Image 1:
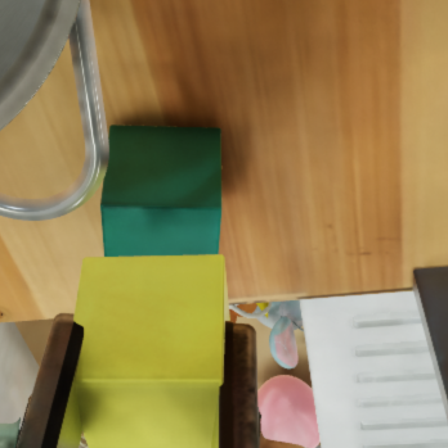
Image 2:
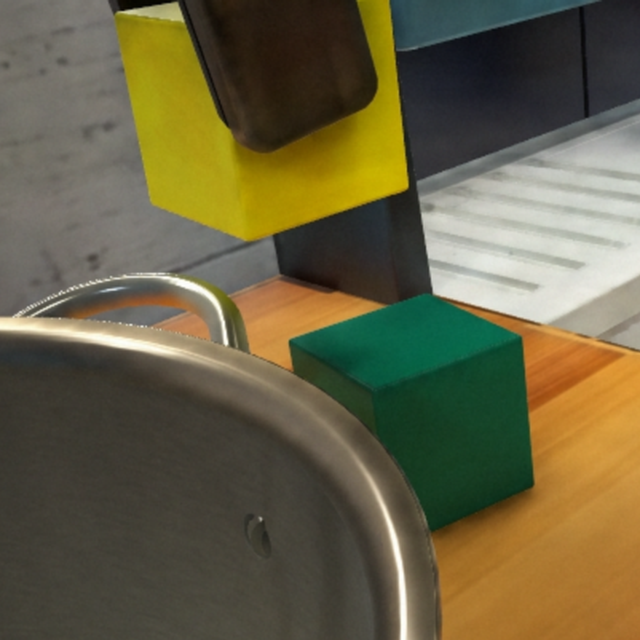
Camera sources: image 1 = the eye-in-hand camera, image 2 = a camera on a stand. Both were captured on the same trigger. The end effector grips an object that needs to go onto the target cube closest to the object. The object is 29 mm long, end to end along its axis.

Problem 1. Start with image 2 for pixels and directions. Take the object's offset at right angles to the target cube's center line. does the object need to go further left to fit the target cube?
no

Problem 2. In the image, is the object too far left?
Yes

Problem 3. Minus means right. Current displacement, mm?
16.4 mm

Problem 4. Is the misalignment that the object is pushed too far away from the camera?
No
